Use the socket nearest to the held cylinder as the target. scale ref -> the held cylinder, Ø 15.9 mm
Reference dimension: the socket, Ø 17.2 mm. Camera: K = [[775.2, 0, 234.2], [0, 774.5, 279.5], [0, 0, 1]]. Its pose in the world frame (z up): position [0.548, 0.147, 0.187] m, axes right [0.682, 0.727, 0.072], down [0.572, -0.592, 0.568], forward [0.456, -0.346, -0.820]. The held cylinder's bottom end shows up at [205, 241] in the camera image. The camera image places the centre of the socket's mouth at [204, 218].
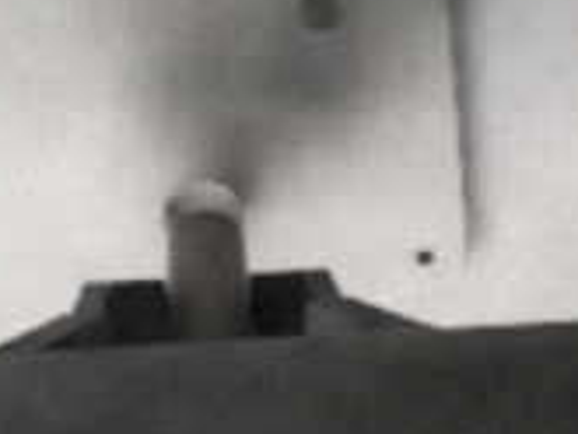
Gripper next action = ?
Swing the held cylinder's back end 2.4 deg nearer to the camera, pivoting on its leading end. Shift the held cylinder 1.6 mm nearer to the camera. Then guide it straight in.
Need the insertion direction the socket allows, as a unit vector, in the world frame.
[0.00, 0.00, -1.00]
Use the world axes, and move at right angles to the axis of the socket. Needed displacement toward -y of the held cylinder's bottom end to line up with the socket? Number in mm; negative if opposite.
-1.0
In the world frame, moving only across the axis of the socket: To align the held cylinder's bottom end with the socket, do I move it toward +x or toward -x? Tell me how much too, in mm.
-x, 1.2 mm
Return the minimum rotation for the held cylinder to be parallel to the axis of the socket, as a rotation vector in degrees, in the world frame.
[-2, -1, 0]
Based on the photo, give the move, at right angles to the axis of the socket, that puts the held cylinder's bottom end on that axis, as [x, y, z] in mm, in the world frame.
[-1.2, 1.0, 0.0]
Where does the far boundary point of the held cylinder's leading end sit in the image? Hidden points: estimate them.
[208, 271]
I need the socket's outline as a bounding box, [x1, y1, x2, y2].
[164, 182, 244, 252]
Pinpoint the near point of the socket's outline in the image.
[201, 182]
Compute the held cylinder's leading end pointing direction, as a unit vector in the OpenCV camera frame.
[-0.06, -0.60, 0.80]
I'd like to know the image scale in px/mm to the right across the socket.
4.7
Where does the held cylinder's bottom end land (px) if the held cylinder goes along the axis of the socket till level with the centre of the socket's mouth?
[204, 224]
